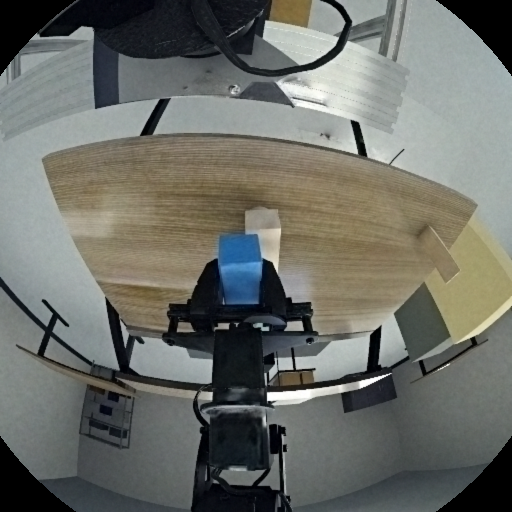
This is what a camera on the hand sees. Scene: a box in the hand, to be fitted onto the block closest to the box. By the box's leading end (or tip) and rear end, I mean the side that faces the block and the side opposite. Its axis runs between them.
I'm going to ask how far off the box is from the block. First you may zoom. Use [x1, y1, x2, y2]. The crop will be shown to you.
[160, 130, 320, 290]
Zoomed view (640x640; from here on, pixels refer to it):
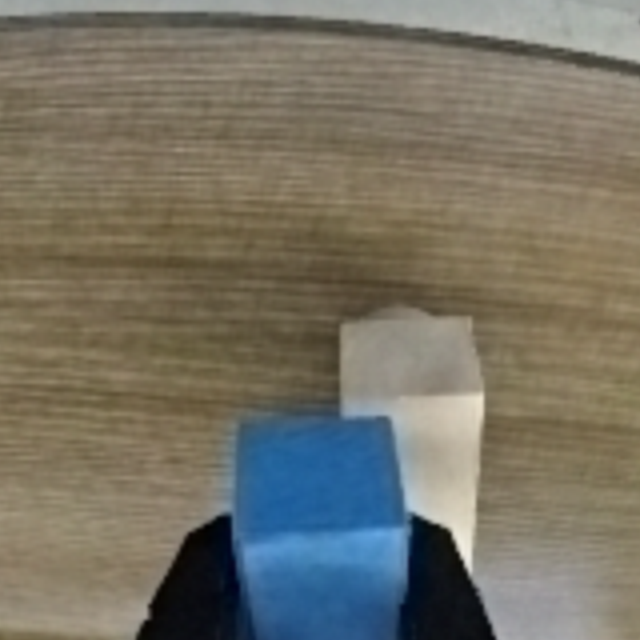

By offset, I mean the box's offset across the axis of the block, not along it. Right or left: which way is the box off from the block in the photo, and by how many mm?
Left, 20.6 mm

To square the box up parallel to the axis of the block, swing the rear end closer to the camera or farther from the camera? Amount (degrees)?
0.3° closer

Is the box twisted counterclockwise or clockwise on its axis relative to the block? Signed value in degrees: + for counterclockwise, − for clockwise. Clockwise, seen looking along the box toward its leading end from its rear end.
-2.5

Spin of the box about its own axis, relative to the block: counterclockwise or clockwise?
Clockwise

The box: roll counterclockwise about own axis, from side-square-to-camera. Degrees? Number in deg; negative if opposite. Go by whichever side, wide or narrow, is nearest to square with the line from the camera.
1.7

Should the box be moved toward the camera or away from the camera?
away from the camera

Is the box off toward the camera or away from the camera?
toward the camera

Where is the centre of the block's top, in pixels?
(412, 502)

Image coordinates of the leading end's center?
(319, 526)

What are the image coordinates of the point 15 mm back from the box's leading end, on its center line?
(319, 582)

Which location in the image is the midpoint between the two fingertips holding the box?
(323, 555)

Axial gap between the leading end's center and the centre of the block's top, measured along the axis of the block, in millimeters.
16.2 mm

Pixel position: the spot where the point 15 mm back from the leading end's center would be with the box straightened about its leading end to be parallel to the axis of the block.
(317, 582)

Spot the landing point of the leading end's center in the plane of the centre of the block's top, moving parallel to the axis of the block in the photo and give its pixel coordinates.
(320, 473)
